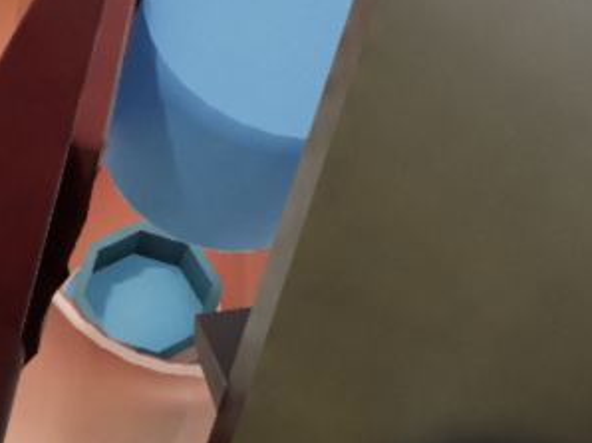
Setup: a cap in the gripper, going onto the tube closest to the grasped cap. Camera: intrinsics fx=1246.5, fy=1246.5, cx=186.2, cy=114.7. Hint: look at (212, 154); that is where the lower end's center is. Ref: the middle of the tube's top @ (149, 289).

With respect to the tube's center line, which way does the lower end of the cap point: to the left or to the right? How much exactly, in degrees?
left, 4 deg
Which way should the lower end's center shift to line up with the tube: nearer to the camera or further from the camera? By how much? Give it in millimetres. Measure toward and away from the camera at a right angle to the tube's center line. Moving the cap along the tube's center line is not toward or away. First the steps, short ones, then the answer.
Lower end at (212, 154), tube at (149, 289)
Gap along the axis ≈ 43.8 mm
Pushed straight on, it lands at (154, 308)
Its miss has a component of 16.0 px nearer to the camera
Scale that way ≈ 6.81 px/mm
Offset = 16.0 / 6.81 = 2.3 mm
Final answer: further, 2.3 mm
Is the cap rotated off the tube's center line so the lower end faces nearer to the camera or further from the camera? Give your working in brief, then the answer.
Lower end at (212, 154)
20 mm back along its center line: (274, 32)
If it were straight, that would be at (250, 51)
The difference has a component of 28.0 px further from the camera
At about 8.7 px/mm, that's 28.0 / 8.7 = 3.2 mm
Its rear end leans asin(3.2 / 20) = 9° that way, so its lower end points nearer to the camera
Final answer: nearer
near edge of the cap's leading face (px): (180, 248)
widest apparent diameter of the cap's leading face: 241 px
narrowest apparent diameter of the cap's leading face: 183 px
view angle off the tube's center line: 24 deg
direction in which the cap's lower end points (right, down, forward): [-0.28, 0.60, 0.75]
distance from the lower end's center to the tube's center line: 2.8 mm
